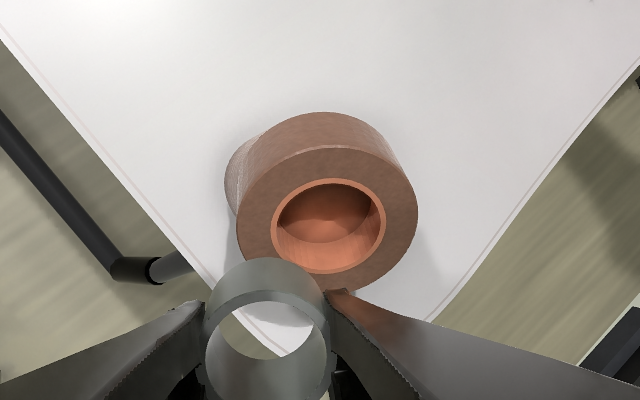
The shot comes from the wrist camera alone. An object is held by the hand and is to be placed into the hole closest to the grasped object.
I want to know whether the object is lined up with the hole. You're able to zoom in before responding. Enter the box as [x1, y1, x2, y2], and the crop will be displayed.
[100, 40, 460, 400]
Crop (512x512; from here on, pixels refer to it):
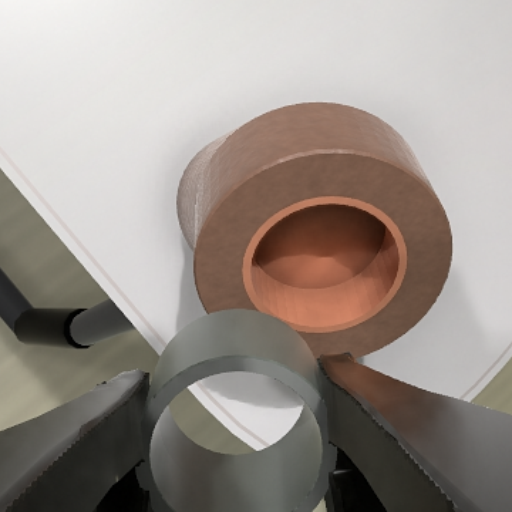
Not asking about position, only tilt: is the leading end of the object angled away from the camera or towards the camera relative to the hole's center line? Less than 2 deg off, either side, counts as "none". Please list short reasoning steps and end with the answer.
If it were straight, the object would be seen about 44° from end-on
It's seen about 22° from end-on
Its tail end leans 44 - 22 = 22° towards the camera, so its leading end points away from the camera
Answer: Away
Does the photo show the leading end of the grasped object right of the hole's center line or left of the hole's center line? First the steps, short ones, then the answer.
Leading end at (237, 388), hole at (325, 268)
Gap along the axis ≈ 32.3 mm
Pushed straight in, it lands at (232, 269)
Its miss has a component of 92.8 px left
Scale that way ≈ 5.12 px/mm
Offset = 92.8 / 5.12 = 18.1 mm
Answer: Left
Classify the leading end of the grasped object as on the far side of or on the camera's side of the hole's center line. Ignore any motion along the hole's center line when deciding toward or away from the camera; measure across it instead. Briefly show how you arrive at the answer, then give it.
Leading end at (237, 388), hole at (325, 268)
Gap along the axis ≈ 32.3 mm
Pushed straight in, it lands at (232, 269)
Its miss has a component of 12.1 px towards the camera
Scale that way ≈ 4.17 px/mm
Offset = 12.1 / 4.17 = 2.9 mm
Answer: Camera's side
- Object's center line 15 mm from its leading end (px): (237, 430)
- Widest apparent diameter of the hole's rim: 149 px
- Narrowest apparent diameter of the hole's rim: 121 px
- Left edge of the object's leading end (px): (153, 402)
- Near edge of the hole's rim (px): (319, 204)
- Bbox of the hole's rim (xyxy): [250, 203, 398, 326]
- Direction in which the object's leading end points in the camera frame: [-0.10, -0.16, 0.98]
